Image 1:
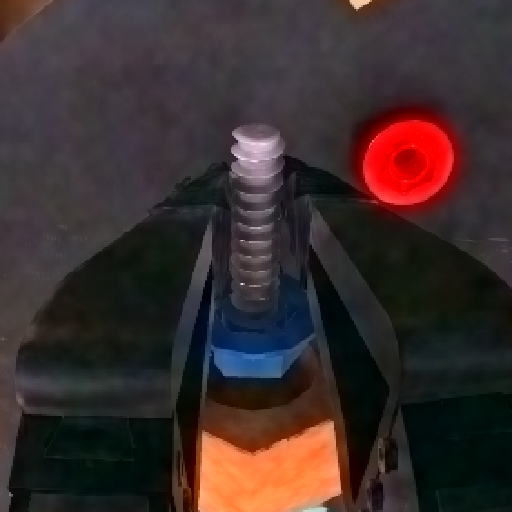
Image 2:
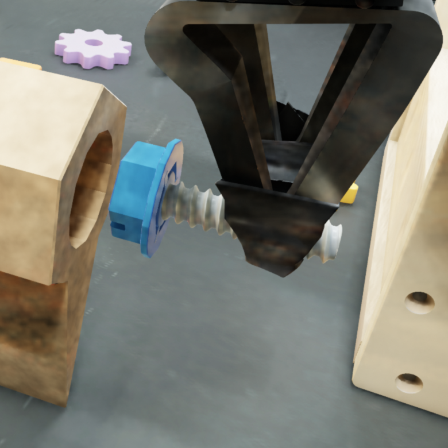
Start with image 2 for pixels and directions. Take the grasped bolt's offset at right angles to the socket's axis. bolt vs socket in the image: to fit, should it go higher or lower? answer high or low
low
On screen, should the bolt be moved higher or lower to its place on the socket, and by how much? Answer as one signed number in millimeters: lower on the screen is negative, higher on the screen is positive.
-3 mm
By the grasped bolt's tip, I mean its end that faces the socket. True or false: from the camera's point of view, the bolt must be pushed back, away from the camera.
True
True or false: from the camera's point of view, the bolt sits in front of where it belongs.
True
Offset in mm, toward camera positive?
1 mm
